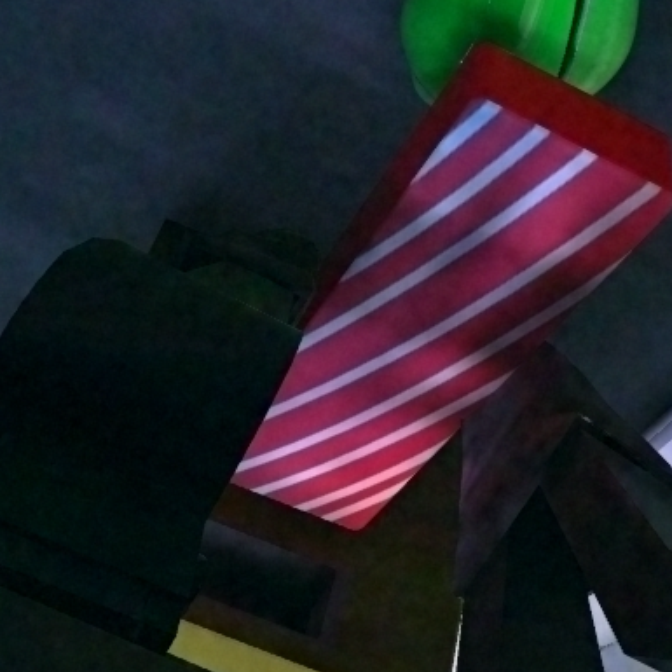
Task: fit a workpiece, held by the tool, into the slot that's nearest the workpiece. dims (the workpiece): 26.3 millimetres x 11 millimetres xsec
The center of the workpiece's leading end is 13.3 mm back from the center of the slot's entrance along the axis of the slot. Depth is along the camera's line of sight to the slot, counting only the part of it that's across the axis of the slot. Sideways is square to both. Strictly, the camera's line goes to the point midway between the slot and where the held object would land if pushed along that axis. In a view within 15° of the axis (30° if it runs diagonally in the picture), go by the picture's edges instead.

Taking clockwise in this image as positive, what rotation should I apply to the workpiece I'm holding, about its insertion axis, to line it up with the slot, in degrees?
+6°

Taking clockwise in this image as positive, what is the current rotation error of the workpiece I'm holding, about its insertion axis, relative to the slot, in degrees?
-6°

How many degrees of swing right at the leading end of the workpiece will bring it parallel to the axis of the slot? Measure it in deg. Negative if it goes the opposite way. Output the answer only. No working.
+8

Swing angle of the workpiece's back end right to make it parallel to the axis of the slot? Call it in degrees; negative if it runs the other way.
-8

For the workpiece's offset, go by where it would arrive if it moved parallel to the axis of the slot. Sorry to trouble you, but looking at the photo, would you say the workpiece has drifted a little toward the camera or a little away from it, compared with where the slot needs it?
away

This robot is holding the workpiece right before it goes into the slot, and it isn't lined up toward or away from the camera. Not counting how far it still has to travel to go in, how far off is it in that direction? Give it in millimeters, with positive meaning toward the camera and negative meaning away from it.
-10 mm

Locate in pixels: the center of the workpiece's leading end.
(285, 474)

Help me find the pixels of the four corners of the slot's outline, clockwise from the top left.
(166, 502), (336, 569), (318, 640), (138, 570)

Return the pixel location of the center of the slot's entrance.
(241, 570)

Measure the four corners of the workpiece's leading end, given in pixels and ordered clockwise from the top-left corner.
(213, 415), (365, 476), (358, 534), (199, 472)

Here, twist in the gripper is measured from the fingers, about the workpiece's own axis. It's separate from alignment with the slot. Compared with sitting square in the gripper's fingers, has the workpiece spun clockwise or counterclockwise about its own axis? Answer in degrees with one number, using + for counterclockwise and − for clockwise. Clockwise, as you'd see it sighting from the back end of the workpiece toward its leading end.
+6

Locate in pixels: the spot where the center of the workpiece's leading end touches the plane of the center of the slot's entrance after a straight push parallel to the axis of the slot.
(260, 523)

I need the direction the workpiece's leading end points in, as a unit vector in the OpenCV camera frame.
[-0.44, 0.54, 0.72]

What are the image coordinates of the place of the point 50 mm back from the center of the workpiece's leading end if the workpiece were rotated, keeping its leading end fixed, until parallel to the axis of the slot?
(409, 239)

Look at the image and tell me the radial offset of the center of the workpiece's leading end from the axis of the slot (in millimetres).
10 mm
